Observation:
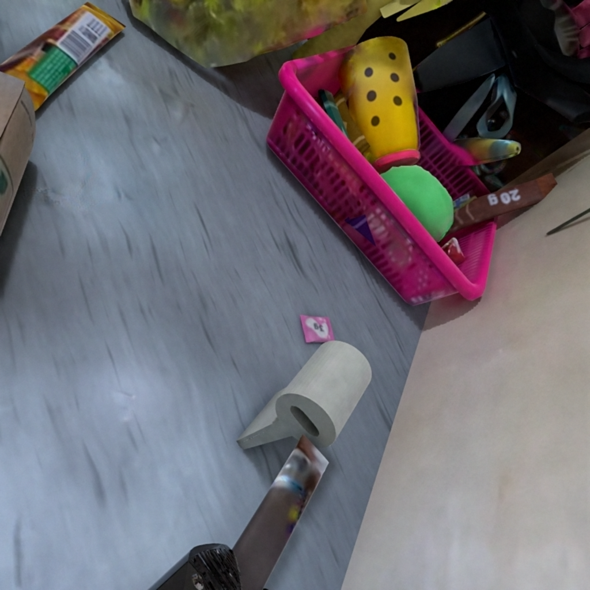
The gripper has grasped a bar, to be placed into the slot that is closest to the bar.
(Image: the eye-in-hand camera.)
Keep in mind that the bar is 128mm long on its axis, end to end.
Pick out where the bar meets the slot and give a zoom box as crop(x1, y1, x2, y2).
crop(200, 380, 410, 590)
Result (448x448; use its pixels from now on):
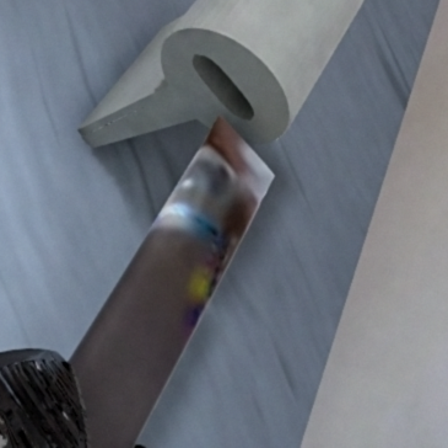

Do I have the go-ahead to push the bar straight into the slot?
Not yet. Tilt the bar's rear end 2 degrees to the left, pivoting on its leading end. Shift the bar 13 mm to the left and 9 mm nearer to the camera. Then slide it straight in.

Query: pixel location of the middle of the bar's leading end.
(247, 144)

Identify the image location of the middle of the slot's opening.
(222, 87)

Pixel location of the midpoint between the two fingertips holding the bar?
(86, 418)

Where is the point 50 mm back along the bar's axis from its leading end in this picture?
(149, 317)

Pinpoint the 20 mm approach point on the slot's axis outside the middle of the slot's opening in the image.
(183, 143)

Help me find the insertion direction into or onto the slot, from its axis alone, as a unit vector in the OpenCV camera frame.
[0.50, -0.46, 0.73]

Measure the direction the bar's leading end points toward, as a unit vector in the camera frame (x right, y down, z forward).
[0.47, -0.48, 0.74]

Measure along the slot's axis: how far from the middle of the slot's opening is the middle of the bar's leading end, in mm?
3 mm

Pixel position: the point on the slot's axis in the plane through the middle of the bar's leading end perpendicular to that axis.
(216, 95)

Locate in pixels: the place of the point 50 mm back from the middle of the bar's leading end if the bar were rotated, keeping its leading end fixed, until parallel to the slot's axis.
(142, 312)

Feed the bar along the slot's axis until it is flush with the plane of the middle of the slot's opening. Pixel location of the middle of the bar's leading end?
(253, 135)
